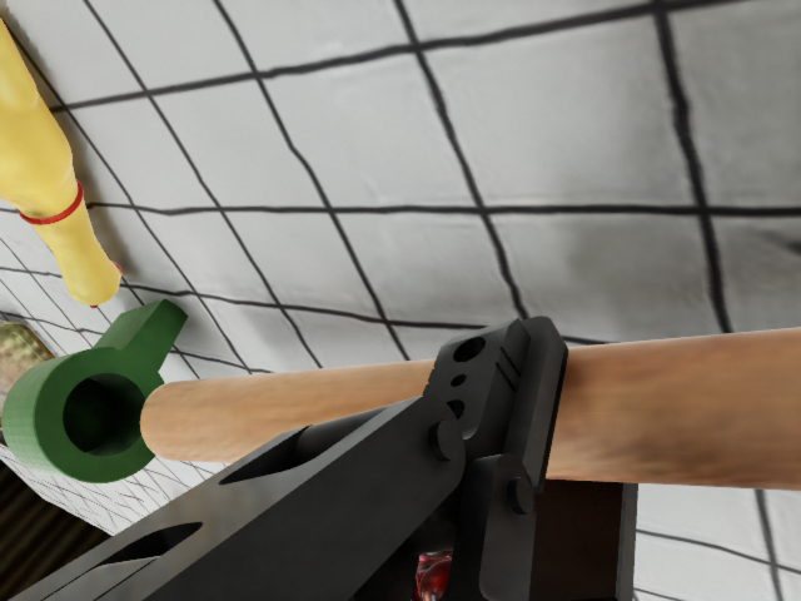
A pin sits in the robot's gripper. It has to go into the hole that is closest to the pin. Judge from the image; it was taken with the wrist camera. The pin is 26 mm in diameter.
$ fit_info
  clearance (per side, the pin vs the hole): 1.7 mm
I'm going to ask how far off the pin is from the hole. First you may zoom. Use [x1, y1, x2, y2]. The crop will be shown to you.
[0, 230, 330, 560]
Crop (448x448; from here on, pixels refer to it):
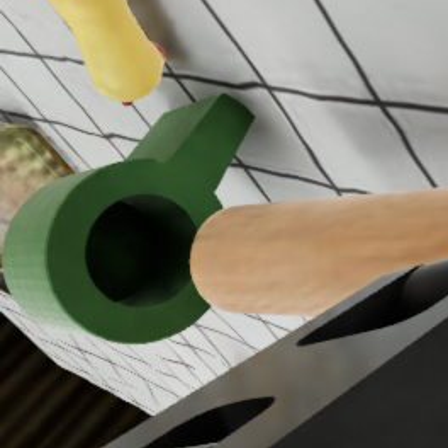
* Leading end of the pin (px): (237, 258)
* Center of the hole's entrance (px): (144, 250)
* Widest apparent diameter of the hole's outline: 117 px
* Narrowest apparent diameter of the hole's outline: 111 px
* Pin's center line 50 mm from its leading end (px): (354, 256)
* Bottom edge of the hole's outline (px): (142, 307)
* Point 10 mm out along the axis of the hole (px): (156, 249)
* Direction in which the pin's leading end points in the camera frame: [-0.71, 0.12, 0.70]
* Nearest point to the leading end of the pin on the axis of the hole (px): (185, 248)
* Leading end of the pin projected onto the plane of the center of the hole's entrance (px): (192, 259)
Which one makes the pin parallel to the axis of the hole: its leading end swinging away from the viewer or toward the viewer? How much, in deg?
Away, 6.6°
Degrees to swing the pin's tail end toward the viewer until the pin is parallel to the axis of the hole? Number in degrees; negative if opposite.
+6.6
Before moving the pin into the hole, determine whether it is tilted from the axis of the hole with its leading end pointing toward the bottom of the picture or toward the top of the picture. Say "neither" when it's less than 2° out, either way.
neither
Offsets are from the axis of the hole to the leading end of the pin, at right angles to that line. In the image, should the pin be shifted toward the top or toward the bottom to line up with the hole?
Toward the top
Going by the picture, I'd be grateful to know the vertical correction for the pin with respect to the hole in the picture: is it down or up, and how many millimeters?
Up, 2.8 mm
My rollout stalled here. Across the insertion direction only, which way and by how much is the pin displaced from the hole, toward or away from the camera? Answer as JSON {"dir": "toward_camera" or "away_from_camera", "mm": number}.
{"dir": "away_from_camera", "mm": 12.8}
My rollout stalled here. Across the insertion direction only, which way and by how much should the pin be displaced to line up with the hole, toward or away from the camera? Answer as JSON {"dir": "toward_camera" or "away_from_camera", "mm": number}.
{"dir": "toward_camera", "mm": 12.8}
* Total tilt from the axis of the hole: 6.6°
